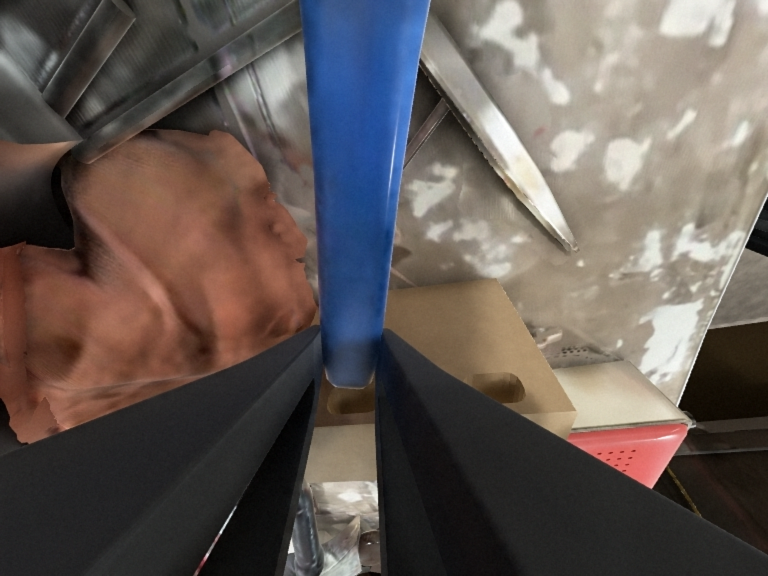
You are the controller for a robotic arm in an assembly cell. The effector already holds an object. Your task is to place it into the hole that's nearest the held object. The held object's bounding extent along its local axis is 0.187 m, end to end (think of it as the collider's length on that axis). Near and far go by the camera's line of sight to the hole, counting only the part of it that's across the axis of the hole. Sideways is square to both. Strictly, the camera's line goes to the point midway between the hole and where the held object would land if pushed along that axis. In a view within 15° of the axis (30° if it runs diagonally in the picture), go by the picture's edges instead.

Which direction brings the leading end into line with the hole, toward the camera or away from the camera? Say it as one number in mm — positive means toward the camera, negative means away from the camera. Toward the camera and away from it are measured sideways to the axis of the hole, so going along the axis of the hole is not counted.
-0.4

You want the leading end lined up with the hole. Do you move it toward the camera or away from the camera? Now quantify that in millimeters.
Away, 0.4 mm

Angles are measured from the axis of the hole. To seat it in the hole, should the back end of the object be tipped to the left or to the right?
left

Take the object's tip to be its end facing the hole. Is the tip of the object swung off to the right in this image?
No.

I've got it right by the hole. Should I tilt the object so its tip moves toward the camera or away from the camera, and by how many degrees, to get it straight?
Tip toward the camera, 13°

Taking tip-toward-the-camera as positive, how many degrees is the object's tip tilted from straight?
-13 degrees
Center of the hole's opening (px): [353, 397]
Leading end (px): [349, 381]
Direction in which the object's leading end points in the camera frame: [-0.11, 0.75, 0.65]
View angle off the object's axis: 30°
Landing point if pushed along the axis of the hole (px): [355, 398]
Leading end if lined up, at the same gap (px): [348, 381]
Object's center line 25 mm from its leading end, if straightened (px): [329, 323]
